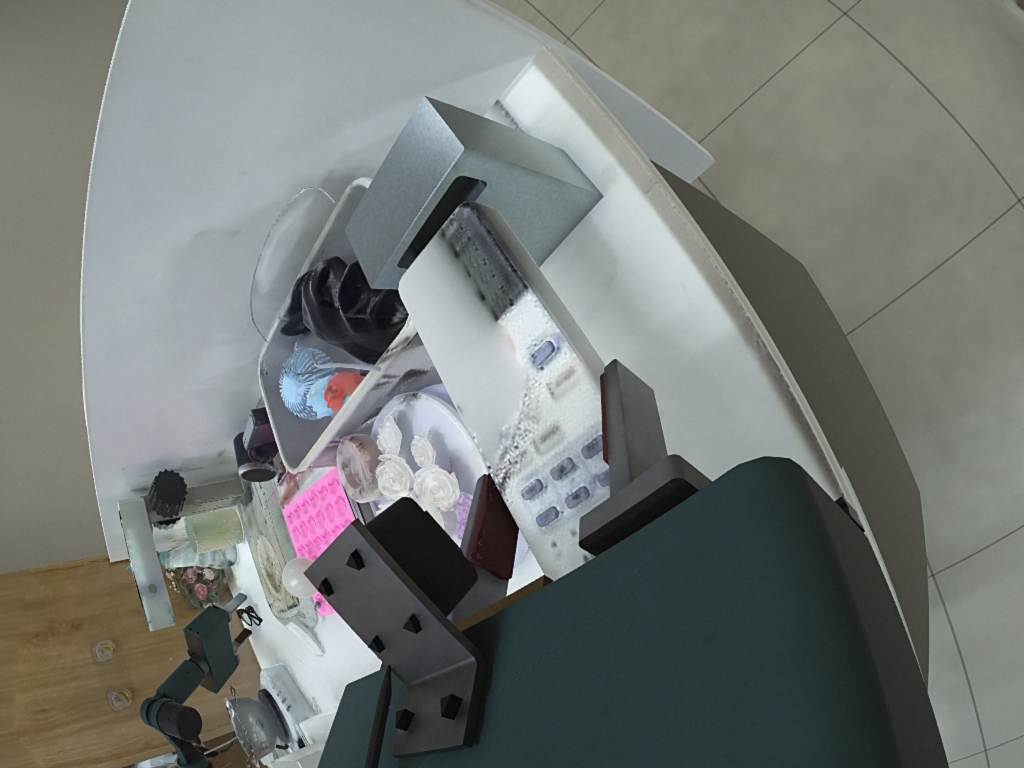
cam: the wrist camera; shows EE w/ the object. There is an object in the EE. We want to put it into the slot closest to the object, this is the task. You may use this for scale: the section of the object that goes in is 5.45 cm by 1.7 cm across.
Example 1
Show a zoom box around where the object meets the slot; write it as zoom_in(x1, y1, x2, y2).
zoom_in(220, 0, 720, 500)
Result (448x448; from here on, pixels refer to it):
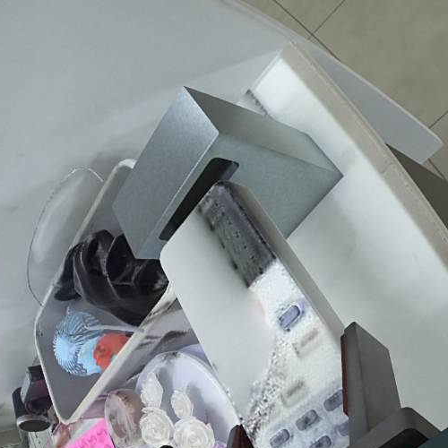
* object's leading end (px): (197, 218)
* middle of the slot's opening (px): (197, 202)
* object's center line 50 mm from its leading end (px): (247, 302)
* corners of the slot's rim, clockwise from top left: (213, 155), (241, 163), (184, 241), (156, 239)
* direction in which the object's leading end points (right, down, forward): [-0.47, -0.81, 0.33]
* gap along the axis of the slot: 15.7 mm
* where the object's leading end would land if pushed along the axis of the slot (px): (184, 196)
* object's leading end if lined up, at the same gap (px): (210, 224)
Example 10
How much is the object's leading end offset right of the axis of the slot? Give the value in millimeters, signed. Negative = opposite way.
-3.8
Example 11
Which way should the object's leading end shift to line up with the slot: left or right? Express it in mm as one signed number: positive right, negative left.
3.8
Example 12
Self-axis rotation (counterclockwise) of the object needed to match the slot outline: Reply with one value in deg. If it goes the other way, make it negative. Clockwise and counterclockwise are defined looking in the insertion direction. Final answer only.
5.3
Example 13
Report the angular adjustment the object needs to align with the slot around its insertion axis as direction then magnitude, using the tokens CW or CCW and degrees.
CCW 5.3
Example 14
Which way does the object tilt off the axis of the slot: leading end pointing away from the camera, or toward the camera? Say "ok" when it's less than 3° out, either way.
ok
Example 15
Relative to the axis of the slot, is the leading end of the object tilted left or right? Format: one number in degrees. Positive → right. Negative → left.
-0.3
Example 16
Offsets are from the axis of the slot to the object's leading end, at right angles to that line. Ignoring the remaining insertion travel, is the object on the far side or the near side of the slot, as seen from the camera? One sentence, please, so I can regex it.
It is on the near side.
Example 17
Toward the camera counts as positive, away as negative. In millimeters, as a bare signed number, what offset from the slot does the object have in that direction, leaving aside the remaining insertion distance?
8.9
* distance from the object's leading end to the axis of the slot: 9.7 mm
